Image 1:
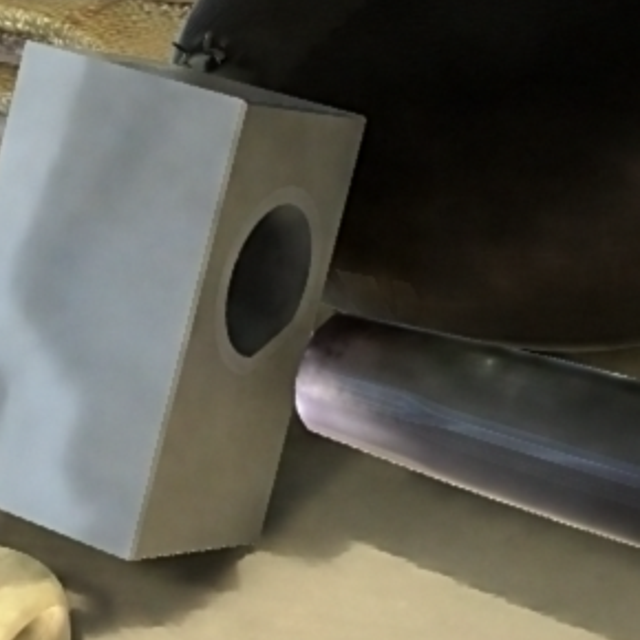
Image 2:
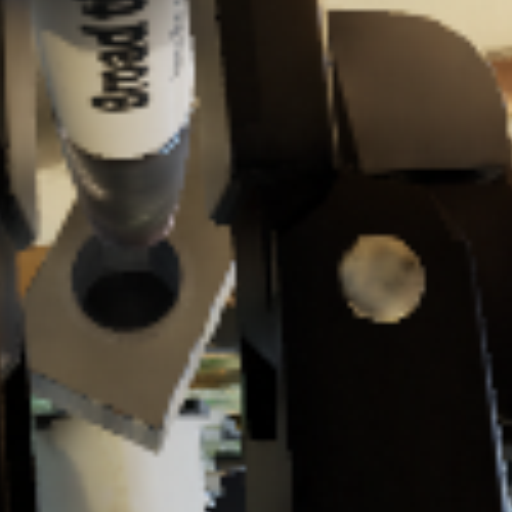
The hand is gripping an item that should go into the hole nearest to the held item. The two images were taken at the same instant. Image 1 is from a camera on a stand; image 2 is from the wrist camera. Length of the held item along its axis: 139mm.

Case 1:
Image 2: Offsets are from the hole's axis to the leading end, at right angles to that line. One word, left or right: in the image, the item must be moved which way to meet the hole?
left
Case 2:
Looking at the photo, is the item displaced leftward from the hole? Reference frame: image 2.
No
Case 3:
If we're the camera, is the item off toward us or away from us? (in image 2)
away from us
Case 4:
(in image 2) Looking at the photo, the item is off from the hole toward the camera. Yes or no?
No
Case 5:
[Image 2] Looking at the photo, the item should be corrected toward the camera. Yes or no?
Yes
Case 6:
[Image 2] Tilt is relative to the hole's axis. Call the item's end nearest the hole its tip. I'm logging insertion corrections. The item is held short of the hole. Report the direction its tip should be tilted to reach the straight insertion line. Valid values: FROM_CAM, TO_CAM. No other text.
TO_CAM
